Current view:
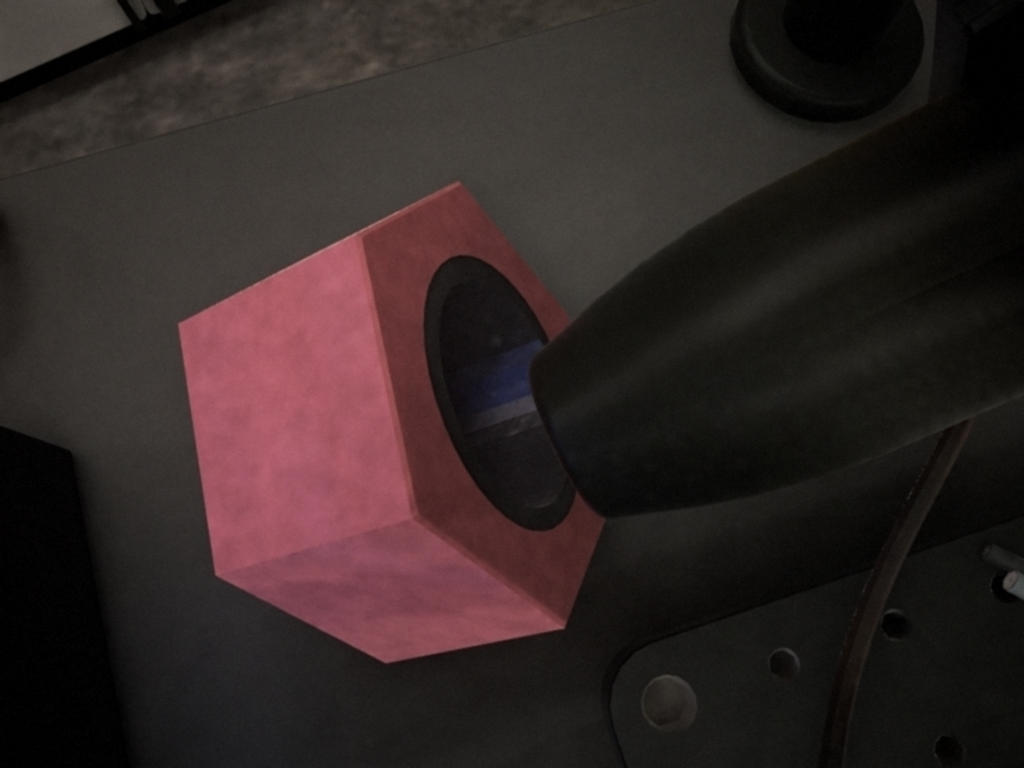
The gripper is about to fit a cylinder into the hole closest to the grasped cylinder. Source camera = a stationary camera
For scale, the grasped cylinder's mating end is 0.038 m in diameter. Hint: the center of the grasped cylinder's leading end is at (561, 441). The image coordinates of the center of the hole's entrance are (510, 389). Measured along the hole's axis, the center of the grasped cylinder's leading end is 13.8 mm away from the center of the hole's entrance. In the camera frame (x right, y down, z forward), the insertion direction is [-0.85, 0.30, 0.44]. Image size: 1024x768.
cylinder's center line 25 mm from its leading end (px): (724, 365)
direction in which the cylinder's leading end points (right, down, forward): [-0.88, 0.43, 0.18]
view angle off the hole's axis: 64°
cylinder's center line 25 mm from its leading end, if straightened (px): (730, 389)
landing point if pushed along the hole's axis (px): (481, 466)
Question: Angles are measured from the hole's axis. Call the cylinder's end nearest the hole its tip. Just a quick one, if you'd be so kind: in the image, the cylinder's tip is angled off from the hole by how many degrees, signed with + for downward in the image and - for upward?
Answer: +7°
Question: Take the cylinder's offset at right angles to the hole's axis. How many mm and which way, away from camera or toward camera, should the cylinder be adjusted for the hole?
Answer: 17.9 mm away from the camera.
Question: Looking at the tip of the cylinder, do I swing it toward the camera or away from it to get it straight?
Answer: Away
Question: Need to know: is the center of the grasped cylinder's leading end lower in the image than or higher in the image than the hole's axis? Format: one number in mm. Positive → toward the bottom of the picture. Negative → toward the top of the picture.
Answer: 10.1
